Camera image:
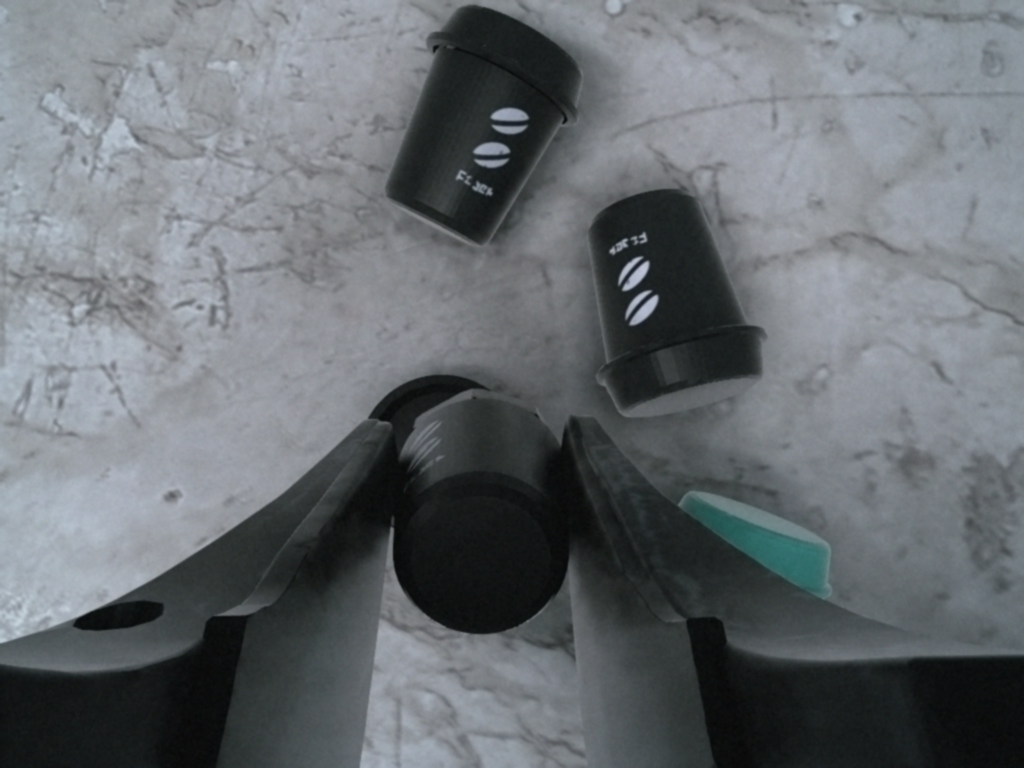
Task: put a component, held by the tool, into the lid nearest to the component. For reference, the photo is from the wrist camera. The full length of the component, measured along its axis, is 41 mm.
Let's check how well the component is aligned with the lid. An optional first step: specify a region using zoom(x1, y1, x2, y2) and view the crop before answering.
zoom(330, 300, 680, 650)
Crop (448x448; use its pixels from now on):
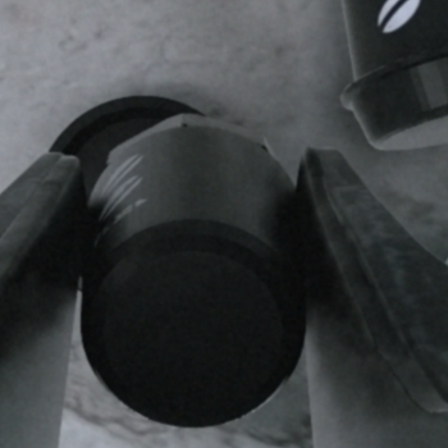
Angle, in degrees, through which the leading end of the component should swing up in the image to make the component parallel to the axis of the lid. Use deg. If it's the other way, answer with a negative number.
-18
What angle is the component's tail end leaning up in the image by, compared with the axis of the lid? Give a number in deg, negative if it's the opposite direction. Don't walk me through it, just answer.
-18
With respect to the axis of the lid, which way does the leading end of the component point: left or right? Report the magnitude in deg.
0 degrees
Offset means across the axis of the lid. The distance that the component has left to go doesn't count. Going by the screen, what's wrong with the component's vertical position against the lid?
It's low
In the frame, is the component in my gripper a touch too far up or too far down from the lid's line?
down
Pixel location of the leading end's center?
[195, 212]
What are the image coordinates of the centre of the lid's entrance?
[143, 202]
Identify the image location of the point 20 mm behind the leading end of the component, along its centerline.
[194, 263]
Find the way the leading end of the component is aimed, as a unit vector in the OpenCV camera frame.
[-0.03, -0.24, 0.97]
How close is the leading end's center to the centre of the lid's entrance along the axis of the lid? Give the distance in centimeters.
Can't tell exactly from nearly end-on: about 1.30 to 3.30 cm. A side view would settle it.
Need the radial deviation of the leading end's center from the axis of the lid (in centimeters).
0.89
